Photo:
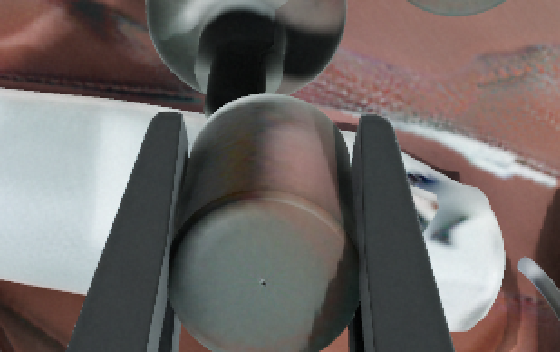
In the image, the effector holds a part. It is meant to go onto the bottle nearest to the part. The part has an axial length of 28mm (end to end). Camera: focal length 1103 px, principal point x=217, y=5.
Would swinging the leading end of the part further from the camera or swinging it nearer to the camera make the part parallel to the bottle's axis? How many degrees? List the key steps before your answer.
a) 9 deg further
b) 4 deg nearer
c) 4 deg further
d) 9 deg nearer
If it were straight, the part would be seen about 34° from end-on
It's seen about 25° from end-on
Its back end leans 34 - 25 = 9° nearer to the camera, so its leading end points further from the camera
So: d

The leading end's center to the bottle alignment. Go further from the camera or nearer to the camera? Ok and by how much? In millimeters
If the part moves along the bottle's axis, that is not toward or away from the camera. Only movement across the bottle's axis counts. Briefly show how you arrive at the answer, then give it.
Leading end at x=269, y=166, bottle at x=233, y=109
Gap along the axis ≈ 21.3 mm
Pushed straight on, it lands at x=274, y=83
Its miss has a component of 29.6 px nearer to the camera
Scale that way ≈ 5.86 px/mm
Offset = 29.6 / 5.86 = 5.1 mm
So: Further, 5.1 mm
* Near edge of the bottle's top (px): x=236, y=82
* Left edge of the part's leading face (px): x=189, y=158
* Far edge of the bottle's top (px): x=231, y=135
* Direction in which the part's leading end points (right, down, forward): [0.07, -0.29, 0.95]
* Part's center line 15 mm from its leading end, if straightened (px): x=265, y=239
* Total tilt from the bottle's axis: 9 deg
